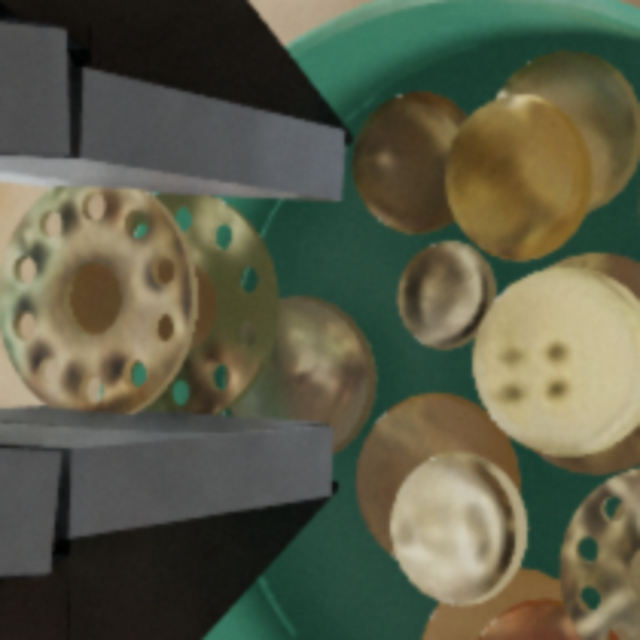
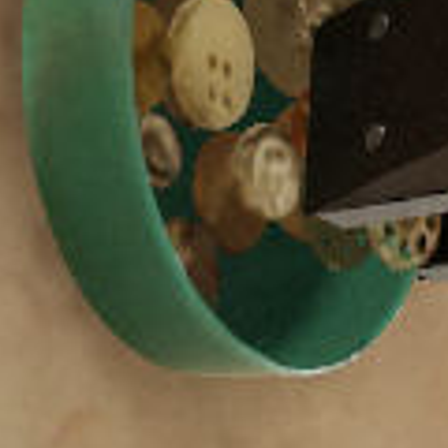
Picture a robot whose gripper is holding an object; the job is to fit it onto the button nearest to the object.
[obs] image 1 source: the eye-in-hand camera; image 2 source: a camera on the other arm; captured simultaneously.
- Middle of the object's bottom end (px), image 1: [185, 306]
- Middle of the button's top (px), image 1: [294, 379]
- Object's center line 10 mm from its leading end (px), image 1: [104, 303]
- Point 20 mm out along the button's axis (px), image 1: [176, 382]
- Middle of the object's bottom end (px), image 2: [340, 195]
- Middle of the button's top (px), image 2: [188, 278]
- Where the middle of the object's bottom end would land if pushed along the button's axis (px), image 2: [164, 213]
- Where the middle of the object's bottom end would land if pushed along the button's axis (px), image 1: [362, 313]

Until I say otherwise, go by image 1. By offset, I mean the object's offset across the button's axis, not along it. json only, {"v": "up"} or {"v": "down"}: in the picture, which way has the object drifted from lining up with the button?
{"v": "up"}

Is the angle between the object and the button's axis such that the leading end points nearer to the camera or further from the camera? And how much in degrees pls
Nearer, 4 degrees

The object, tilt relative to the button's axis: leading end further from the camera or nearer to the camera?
Nearer

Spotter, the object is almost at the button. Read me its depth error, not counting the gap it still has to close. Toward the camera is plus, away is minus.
+8.0 mm

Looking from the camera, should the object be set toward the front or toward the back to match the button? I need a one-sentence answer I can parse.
It should be set toward the back.
